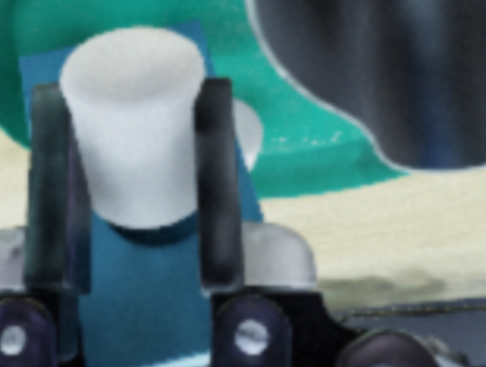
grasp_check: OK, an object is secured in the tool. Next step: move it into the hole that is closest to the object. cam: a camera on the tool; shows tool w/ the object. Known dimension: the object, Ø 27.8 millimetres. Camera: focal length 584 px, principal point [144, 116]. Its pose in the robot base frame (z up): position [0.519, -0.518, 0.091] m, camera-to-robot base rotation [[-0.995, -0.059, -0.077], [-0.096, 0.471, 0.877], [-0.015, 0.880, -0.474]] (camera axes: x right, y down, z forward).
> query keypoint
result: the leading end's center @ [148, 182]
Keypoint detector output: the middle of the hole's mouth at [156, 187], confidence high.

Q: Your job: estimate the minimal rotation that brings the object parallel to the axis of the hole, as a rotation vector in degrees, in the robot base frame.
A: [-21, -3, -3]

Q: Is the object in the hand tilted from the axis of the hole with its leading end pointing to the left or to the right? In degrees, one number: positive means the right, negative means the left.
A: 0.1

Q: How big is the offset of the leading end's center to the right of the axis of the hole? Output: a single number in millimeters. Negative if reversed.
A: -1.8

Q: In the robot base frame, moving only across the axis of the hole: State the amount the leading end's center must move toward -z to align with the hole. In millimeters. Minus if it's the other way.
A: 8.2

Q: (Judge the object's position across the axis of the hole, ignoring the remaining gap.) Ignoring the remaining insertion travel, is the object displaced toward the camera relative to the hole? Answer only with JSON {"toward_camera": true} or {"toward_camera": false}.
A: {"toward_camera": true}

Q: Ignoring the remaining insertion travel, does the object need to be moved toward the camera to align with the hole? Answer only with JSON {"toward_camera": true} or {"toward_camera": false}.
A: {"toward_camera": false}

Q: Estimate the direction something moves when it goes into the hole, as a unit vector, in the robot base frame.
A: [-0.16, 0.99, 0.00]

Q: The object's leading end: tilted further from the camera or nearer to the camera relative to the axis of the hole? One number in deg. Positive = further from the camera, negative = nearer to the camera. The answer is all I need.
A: -21.7

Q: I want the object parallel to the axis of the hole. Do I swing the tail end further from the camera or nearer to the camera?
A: nearer

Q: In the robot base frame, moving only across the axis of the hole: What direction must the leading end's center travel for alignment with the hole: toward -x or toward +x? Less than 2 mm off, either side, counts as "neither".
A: neither

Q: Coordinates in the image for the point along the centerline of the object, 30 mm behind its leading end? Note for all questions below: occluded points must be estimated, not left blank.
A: [132, 71]

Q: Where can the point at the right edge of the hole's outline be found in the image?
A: [216, 179]

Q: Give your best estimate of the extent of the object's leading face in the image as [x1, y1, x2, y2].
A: [86, 140, 210, 232]

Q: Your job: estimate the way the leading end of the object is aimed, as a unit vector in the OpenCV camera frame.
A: [0.10, 0.76, 0.64]

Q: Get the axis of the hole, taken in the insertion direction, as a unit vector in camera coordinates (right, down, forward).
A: [0.06, 0.47, 0.88]

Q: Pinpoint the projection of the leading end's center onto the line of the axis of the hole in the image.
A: [151, 148]

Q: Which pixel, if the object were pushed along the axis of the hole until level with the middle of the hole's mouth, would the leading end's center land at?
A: [153, 218]
